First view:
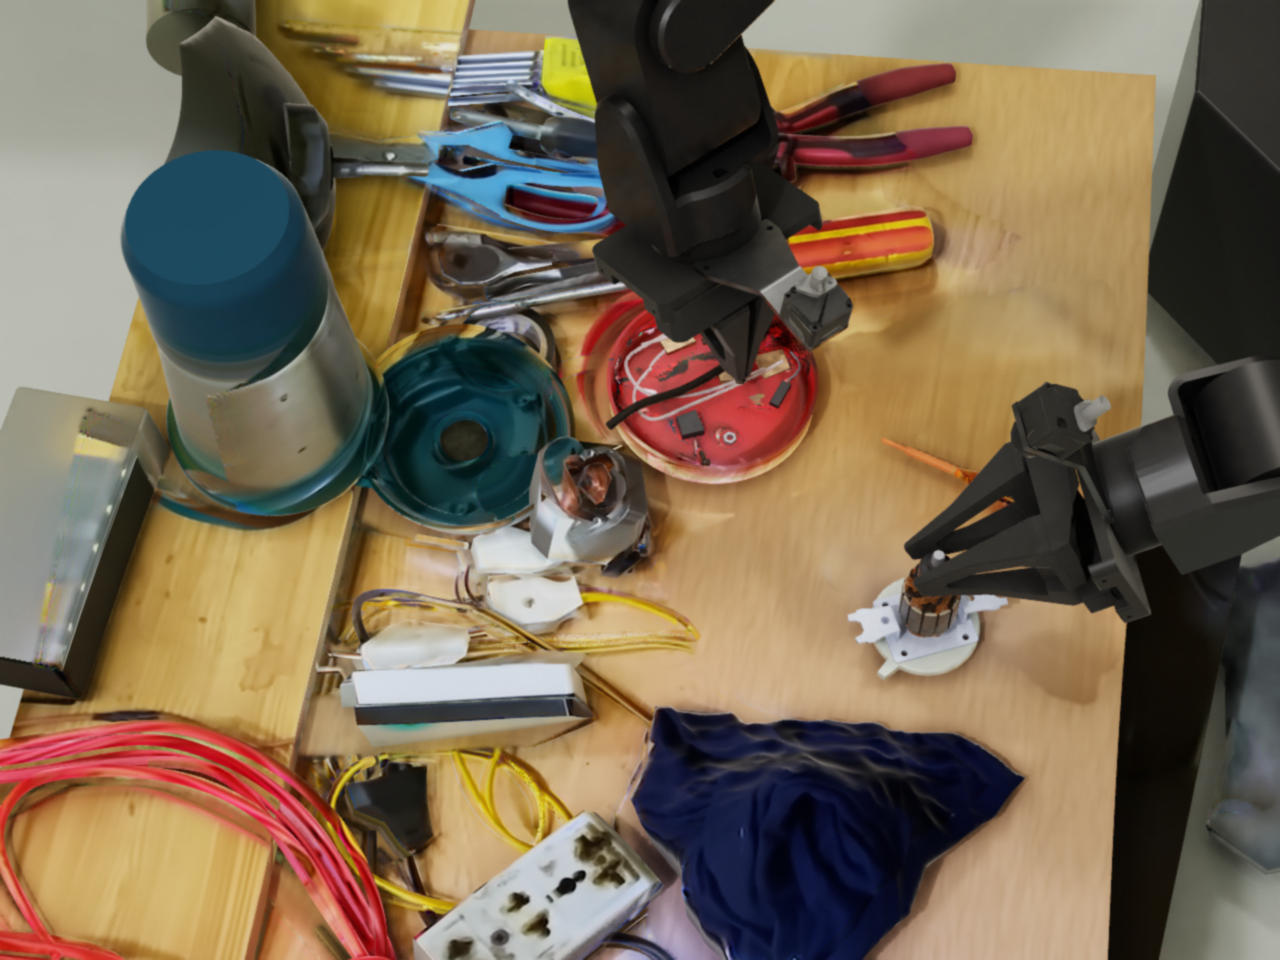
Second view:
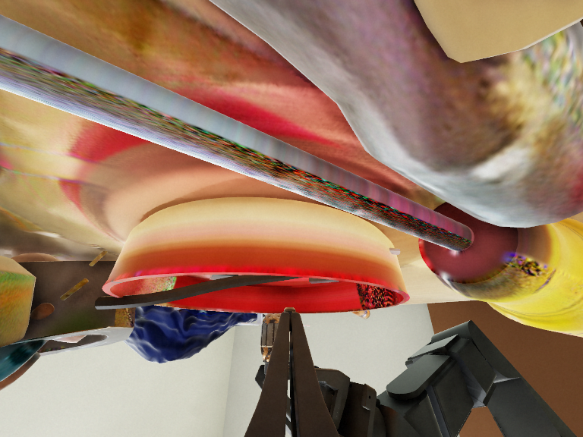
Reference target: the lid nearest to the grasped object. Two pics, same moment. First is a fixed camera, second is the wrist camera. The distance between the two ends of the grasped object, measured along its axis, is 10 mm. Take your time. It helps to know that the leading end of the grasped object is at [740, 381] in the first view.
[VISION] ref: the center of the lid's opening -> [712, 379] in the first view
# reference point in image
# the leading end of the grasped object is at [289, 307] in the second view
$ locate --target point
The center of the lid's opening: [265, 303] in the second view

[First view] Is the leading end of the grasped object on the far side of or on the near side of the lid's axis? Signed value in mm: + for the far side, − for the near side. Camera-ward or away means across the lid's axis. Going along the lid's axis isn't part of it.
-0.3
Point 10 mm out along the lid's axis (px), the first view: [713, 369]
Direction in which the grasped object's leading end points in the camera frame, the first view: [0.03, 0.55, 0.83]
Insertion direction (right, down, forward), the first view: [-0.01, 0.51, 0.86]
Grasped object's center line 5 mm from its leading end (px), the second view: [289, 319]
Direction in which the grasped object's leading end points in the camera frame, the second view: [0.02, -0.86, 0.52]
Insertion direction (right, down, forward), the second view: [0.01, -0.89, 0.46]
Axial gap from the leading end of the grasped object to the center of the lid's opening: 0.6 mm
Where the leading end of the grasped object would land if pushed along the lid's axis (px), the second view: [289, 306]
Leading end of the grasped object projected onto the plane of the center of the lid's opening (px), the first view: [740, 381]
